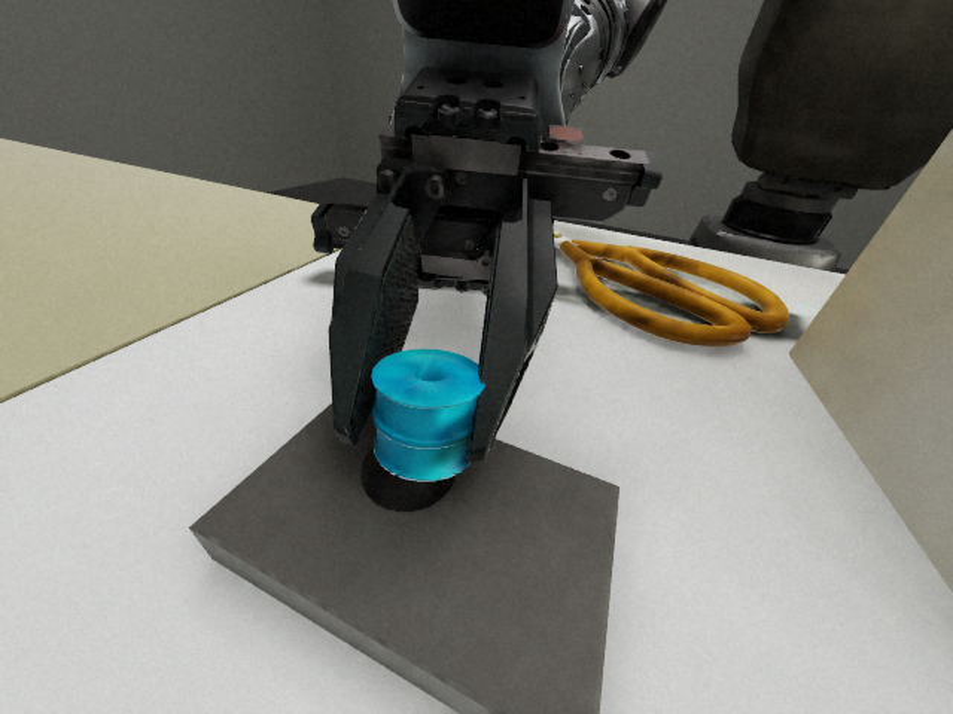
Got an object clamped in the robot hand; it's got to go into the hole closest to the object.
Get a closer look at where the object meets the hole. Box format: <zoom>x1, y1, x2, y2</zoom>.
<zoom>220, 310, 510, 600</zoom>
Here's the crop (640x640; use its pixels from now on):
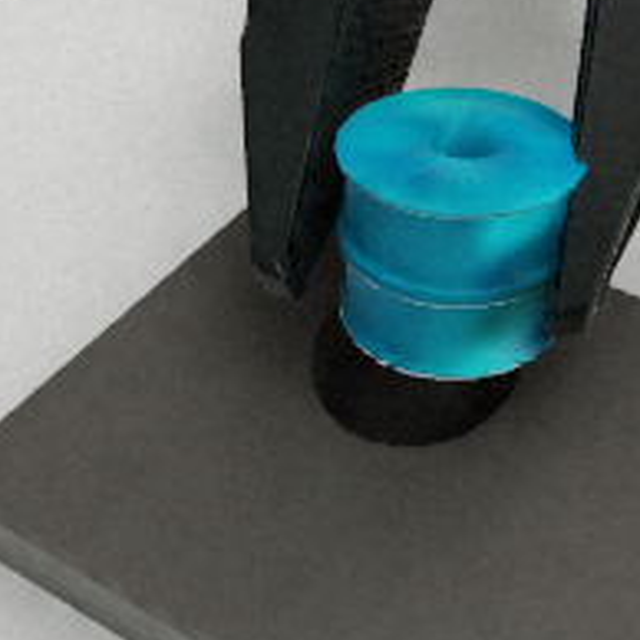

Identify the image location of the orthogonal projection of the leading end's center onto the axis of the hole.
(417, 276)

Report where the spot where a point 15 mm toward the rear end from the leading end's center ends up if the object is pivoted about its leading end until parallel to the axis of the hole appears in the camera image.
(457, 171)

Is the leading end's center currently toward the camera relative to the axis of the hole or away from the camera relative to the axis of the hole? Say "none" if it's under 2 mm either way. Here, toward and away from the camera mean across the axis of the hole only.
toward

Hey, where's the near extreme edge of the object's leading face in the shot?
(460, 380)

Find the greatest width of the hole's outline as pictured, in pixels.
216 px

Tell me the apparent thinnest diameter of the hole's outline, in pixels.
176 px

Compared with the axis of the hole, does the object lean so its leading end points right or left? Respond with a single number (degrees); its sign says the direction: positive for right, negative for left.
-2

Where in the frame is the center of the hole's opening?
(419, 348)

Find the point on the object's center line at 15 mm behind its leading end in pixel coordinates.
(464, 154)

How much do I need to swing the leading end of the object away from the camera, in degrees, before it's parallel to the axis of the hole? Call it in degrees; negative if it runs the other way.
9

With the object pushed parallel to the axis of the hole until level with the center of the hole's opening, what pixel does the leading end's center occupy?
(455, 366)
